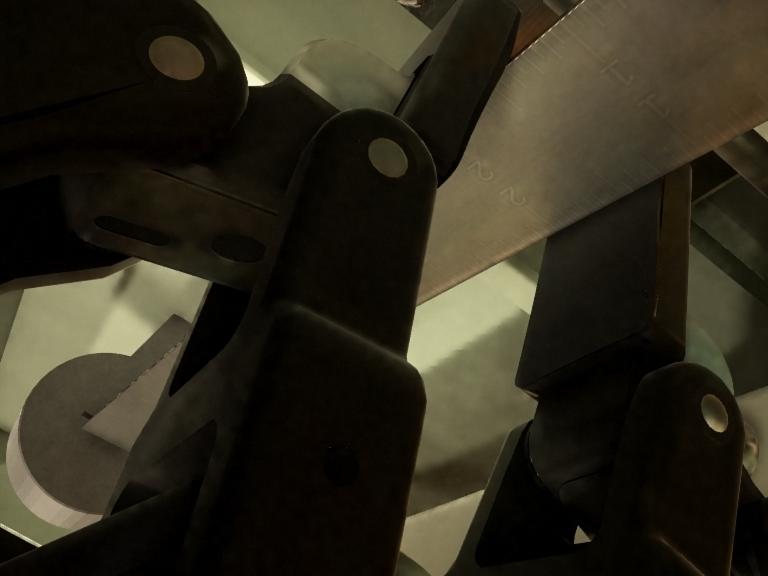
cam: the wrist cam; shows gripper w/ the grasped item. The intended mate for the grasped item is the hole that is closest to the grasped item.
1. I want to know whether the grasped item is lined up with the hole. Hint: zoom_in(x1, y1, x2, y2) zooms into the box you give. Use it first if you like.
zoom_in(40, 320, 190, 470)
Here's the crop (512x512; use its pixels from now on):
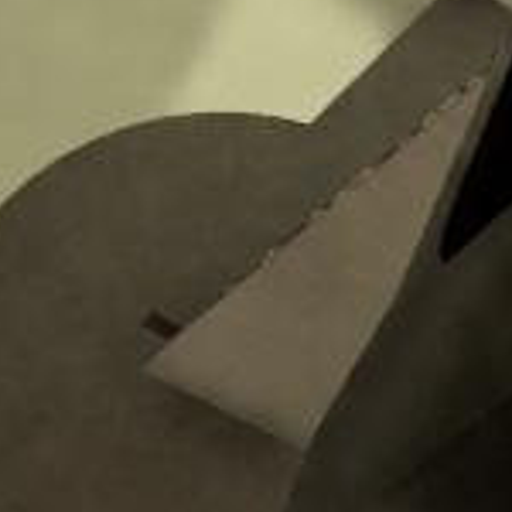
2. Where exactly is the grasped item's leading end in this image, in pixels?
(237, 411)
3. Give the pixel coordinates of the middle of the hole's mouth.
(239, 374)
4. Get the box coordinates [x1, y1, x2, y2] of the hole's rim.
[141, 309, 335, 437]
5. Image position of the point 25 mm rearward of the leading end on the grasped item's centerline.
(285, 379)
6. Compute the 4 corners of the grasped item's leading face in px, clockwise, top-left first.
(143, 359), (332, 453), (327, 462), (139, 368)
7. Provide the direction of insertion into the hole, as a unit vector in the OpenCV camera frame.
[-0.52, 0.43, 0.73]
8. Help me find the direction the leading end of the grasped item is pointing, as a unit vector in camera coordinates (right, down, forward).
[-0.53, 0.32, 0.79]
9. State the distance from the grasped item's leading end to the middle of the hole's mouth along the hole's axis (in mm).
5
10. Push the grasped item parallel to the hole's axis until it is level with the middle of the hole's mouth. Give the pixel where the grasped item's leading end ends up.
(226, 423)
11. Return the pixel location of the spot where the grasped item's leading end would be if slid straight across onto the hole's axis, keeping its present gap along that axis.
(249, 362)
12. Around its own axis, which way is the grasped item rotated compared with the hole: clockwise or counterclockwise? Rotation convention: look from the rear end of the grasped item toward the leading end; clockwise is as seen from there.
counterclockwise
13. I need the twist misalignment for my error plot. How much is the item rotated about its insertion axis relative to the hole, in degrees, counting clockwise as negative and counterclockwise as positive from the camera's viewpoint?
5.8°
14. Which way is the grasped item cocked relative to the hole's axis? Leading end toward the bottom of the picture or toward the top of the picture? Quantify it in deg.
7.0° up
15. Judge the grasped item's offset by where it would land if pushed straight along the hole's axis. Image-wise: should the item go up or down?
Up
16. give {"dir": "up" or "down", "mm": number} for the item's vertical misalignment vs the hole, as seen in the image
{"dir": "down", "mm": 7}
